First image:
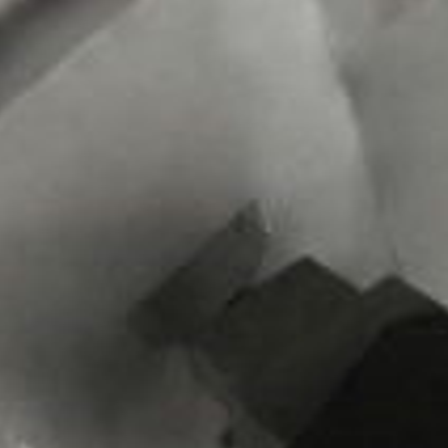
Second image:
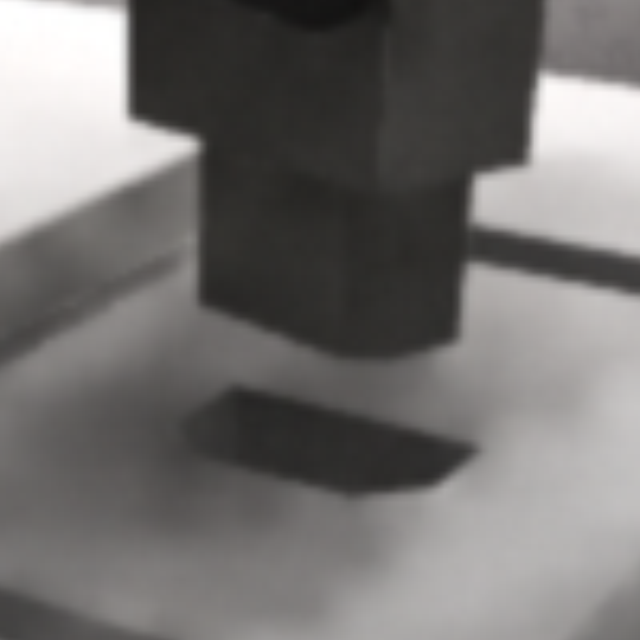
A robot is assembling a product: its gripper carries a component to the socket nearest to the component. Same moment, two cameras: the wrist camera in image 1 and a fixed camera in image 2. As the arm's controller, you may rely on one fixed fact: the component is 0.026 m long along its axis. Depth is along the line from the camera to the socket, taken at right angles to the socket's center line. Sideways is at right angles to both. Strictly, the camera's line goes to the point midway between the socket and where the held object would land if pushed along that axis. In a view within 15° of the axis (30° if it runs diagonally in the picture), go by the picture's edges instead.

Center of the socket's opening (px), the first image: [206, 284]
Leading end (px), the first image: [251, 322]
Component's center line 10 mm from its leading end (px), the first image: [315, 371]
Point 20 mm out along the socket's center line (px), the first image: [334, 388]
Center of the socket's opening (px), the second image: [314, 442]
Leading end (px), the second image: [315, 318]
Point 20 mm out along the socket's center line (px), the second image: [314, 113]
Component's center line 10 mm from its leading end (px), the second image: [323, 146]
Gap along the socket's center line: 7.9 mm
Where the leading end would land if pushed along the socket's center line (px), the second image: [315, 439]
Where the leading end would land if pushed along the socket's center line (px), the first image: [204, 283]
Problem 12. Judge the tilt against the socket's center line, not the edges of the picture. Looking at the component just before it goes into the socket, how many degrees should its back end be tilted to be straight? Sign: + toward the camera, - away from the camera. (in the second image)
+3.8°
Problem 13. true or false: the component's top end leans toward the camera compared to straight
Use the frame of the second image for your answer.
false
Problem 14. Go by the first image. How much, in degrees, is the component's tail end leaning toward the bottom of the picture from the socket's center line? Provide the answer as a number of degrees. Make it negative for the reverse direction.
-1.5
